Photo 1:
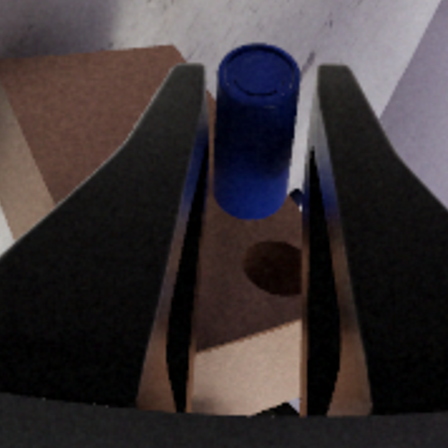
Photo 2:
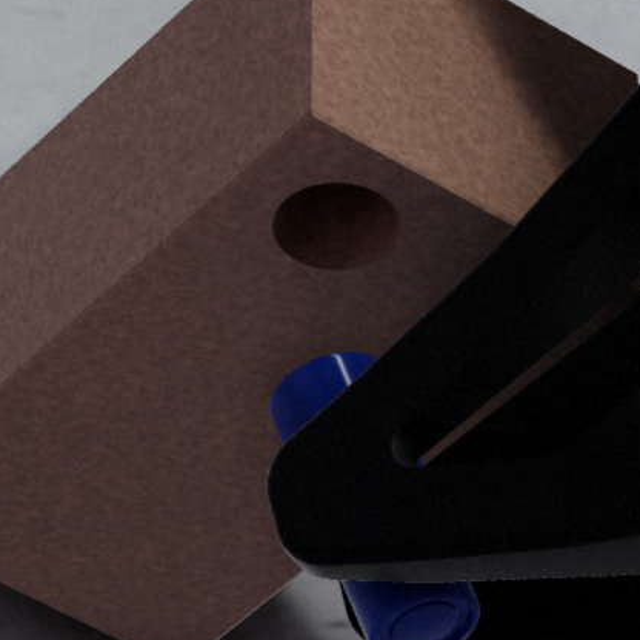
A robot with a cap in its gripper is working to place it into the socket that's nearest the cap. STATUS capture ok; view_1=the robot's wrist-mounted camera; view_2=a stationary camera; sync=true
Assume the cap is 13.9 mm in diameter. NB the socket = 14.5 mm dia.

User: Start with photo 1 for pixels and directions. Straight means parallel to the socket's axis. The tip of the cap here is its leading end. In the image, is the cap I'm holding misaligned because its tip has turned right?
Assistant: Yes

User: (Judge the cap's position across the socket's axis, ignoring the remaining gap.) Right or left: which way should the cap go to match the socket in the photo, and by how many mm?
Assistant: Right, 10 mm

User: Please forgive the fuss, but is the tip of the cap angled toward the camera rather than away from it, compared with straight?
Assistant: No

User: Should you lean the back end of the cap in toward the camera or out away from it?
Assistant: away

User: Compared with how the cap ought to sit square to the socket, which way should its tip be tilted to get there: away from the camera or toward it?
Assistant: Toward it

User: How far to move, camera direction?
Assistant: 2 mm toward the camera.

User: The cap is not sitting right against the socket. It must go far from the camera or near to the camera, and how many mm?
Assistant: Near to the camera, by 2 mm.
